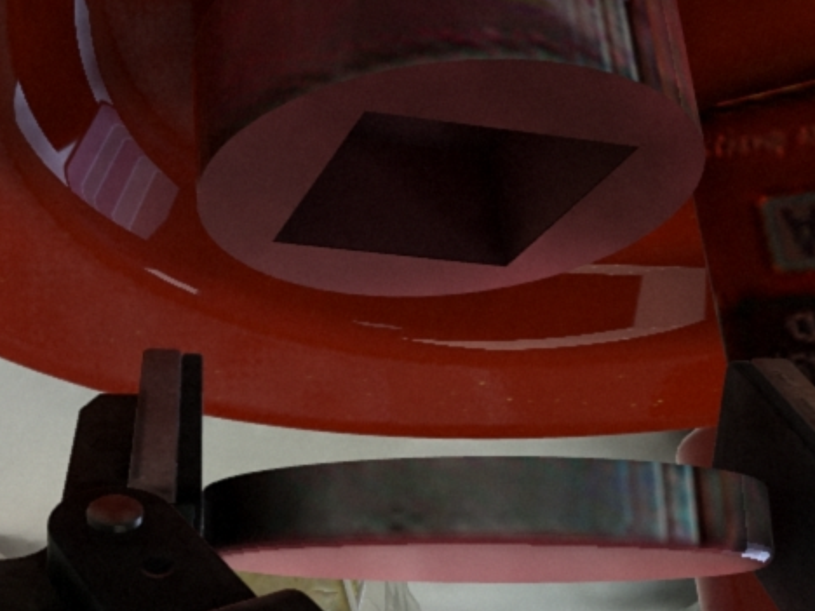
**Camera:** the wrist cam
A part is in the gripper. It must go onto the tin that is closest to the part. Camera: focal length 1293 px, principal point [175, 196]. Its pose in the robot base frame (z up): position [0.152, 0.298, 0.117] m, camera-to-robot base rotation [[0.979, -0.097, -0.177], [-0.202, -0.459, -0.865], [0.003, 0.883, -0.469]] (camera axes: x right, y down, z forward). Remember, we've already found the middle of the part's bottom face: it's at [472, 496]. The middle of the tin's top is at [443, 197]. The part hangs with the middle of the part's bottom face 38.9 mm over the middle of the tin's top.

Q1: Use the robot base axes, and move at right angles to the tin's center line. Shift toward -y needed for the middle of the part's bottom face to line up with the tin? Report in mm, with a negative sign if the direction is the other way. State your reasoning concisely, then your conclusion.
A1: Move to the right ≈ 0.5 mm, along [1.00, 0.03, 0.00]
Move further from the camera ≈ -3.8 mm, along [0.03, -1.00, 0.00]
y: 0.5 × 0.03 + -3.8 × -1.0 = 3.8 mm
=> -3.8
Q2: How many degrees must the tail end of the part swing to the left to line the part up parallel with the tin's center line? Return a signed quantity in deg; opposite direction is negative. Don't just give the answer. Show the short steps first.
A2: Leading end at [472, 496]
10 mm back along its center line: [477, 582]
If it were straight, that would be at [481, 580]
The difference has a component of 4.8 px to the left
At about 8.66 px/mm, that's 4.8 / 8.66 = 0.6 mm
Its tail end leans asin(0.6 / 10) = 3° that way, so its leading end points to the right
=> -3
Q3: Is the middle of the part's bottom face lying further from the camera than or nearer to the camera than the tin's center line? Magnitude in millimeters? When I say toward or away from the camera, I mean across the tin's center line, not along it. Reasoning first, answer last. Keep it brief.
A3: Leading end at [472, 496], tin at [443, 197]
Gap along the axis ≈ 38.9 mm
Pushed straight on, it lands at [440, 210]
Its miss has a component of 13.0 px further from the camera
Scale that way ≈ 3.39 px/mm
Offset = 13.0 / 3.39 = 3.8 mm
=> 3.8 mm further
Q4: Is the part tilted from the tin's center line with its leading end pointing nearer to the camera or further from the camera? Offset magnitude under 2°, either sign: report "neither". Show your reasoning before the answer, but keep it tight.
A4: Leading end at [472, 496]
10 mm back along its center line: [477, 582]
If it were straight, that would be at [481, 580]
The difference has a component of 2.3 px further from the camera
At about 1.71 px/mm, that's 2.3 / 1.71 = 1.3 mm
Its tail end leans asin(1.3 / 10) = 7° that way, so its leading end points nearer to the camera
=> Nearer
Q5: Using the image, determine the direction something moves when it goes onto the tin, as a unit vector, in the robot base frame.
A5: [0.00, 0.00, -1.00]
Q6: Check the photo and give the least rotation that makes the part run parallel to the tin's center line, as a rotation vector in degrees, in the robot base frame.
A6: [-8, 3, 0]
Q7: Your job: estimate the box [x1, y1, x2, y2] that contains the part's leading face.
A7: [204, 455, 767, 523]
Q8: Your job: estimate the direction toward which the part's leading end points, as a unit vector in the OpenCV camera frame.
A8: [0.02, -0.94, 0.34]
